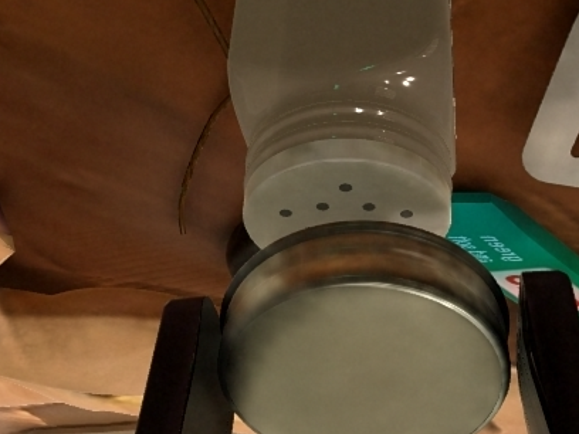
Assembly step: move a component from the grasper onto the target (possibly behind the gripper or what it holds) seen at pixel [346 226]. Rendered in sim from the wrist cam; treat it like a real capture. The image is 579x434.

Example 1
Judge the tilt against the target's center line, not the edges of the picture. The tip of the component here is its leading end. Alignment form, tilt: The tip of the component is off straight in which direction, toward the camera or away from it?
The tip is off straight by 17° away from the camera.

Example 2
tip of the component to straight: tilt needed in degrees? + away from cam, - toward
-17°

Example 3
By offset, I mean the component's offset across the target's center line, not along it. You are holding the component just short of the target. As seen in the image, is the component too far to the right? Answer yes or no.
Yes

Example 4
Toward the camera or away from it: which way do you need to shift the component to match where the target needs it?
Away

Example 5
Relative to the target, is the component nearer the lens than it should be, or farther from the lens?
Nearer

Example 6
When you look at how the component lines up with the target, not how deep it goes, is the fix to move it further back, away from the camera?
Yes
